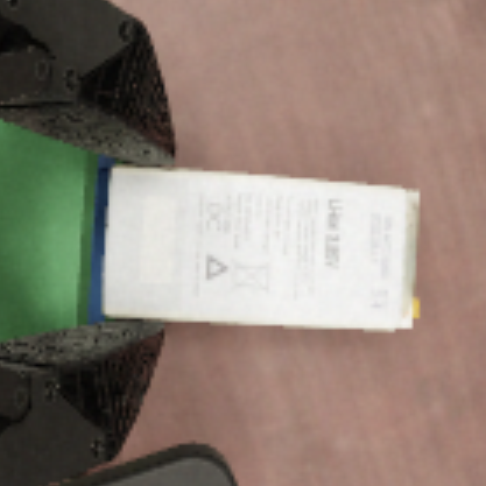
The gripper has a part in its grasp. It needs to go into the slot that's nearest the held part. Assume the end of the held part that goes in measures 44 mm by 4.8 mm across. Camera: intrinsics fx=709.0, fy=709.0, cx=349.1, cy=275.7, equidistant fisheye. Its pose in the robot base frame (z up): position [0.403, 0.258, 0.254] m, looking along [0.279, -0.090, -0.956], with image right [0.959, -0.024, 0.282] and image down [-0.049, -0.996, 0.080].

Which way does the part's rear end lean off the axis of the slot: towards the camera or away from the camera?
away
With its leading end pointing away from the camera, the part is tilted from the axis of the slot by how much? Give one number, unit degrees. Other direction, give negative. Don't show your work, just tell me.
-19
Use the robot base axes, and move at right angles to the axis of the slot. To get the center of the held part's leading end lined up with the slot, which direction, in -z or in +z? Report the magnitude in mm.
Can't tell exactly from this view: probably between 12.0 mm -z and 0.0 mm. A closer look or another angle would help.
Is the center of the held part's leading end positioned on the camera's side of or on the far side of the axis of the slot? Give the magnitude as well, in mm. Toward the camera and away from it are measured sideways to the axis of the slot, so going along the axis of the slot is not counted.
Hard to tell from this view: somewhere between 15.0 mm to the camera's side and 4.0 mm to the camera's side. I'd look again from closer, or from another side.
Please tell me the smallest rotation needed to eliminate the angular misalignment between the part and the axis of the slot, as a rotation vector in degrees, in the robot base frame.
[-2, -19, 0]
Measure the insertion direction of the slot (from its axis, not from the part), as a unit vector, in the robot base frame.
[-0.93, 0.10, -0.37]
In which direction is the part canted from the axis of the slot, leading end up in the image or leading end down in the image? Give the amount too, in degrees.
down, 1 deg
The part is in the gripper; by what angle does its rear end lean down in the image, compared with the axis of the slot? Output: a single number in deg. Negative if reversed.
-1
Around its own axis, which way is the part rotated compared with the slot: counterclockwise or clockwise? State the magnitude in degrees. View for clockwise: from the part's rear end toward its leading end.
clockwise, 4 deg
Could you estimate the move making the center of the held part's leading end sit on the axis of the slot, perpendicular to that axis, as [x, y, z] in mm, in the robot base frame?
[2.3, -3.4, -6.7]
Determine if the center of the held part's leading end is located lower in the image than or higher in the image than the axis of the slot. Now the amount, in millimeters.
higher, 2.9 mm
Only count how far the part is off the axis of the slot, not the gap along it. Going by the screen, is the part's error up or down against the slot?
The error is up on the screen.
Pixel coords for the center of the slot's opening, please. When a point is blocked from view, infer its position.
(100, 249)
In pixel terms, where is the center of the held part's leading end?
(105, 240)
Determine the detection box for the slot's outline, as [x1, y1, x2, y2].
[89, 165, 112, 333]
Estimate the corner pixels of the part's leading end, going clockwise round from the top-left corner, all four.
(110, 164), (112, 166), (102, 315), (100, 316)
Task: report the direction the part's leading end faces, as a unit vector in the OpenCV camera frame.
[-0.97, -0.06, -0.25]
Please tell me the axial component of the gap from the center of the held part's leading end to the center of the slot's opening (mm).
5.0 mm
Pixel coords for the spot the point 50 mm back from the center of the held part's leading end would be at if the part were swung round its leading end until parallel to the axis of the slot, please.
(272, 252)
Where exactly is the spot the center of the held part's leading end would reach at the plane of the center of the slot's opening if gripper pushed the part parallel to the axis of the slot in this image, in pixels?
(90, 239)
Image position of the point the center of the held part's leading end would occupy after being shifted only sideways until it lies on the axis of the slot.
(114, 250)
